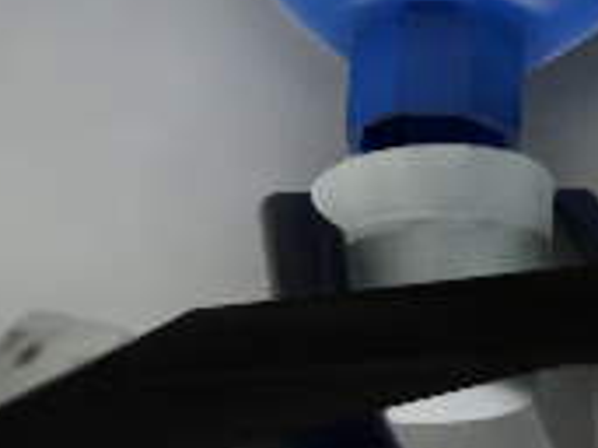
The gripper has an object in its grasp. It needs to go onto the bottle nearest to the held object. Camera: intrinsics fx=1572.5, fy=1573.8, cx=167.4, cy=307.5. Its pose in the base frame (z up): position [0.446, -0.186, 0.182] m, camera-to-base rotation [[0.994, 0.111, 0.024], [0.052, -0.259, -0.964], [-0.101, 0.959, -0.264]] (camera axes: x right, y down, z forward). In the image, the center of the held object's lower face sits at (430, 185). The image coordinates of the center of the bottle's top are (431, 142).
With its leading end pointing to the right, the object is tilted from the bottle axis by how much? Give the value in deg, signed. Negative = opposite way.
-6
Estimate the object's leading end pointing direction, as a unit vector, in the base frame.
[-0.11, -0.02, -0.99]
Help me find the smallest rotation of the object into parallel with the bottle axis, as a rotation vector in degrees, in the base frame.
[1, -6, 0]
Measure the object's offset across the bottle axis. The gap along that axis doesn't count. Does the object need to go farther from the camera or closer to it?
Farther from the camera, by 6 mm.
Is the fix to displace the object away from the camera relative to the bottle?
Yes
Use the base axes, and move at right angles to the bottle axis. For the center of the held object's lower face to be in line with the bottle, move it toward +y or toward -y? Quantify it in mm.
6 mm -y
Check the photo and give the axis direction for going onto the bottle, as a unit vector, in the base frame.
[0.00, 0.00, -1.00]
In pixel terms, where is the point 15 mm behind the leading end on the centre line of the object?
(438, 323)
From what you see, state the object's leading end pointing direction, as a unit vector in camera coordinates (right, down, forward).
[-0.01, -0.96, 0.27]
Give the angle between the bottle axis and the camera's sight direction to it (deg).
68
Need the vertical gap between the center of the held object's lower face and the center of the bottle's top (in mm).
7
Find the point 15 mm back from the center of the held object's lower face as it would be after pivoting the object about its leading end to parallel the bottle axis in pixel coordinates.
(422, 323)
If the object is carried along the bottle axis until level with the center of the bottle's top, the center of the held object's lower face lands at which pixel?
(434, 119)
